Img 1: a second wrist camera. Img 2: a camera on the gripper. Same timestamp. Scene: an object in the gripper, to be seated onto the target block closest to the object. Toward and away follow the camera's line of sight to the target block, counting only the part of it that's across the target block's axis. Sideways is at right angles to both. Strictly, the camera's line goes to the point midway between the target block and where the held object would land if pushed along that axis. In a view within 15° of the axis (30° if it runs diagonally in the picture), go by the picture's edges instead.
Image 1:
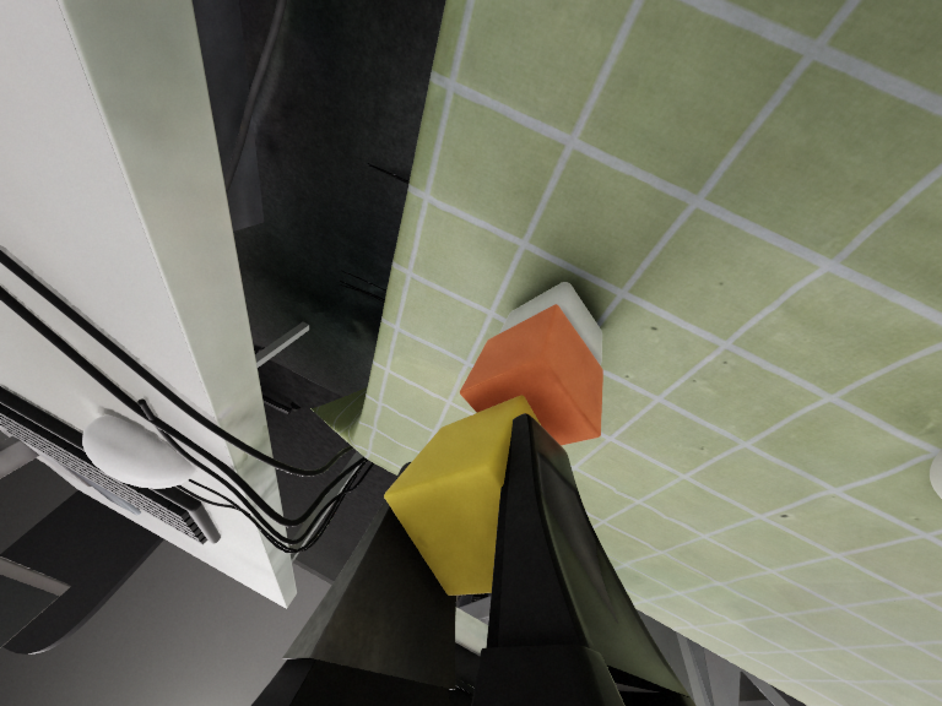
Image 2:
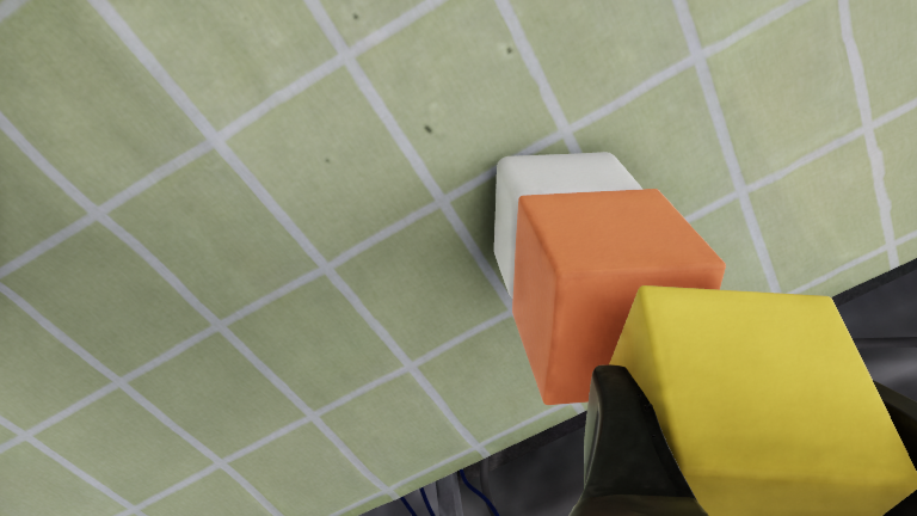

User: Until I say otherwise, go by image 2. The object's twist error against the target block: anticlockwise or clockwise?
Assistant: The twist error is clockwise.
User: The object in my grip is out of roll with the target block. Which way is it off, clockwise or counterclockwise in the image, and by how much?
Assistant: Clockwise, by 2°.
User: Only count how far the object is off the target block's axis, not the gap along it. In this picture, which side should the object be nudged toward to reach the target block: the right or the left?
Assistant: It should be nudged toward the left.
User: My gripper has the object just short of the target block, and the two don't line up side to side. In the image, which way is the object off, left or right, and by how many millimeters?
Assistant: Right, 12 mm
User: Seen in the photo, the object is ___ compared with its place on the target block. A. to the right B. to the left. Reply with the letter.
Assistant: A
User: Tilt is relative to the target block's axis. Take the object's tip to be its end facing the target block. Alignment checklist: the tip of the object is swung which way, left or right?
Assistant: right
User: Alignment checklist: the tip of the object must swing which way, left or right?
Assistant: left
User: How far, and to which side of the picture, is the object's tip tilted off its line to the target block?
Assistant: 15° to the right
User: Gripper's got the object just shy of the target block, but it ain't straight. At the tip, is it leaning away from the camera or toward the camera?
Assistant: Toward
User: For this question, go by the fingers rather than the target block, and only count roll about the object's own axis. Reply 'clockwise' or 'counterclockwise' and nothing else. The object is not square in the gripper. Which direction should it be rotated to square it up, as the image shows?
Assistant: counterclockwise
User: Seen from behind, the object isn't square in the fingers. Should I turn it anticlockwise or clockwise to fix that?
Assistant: anticlockwise
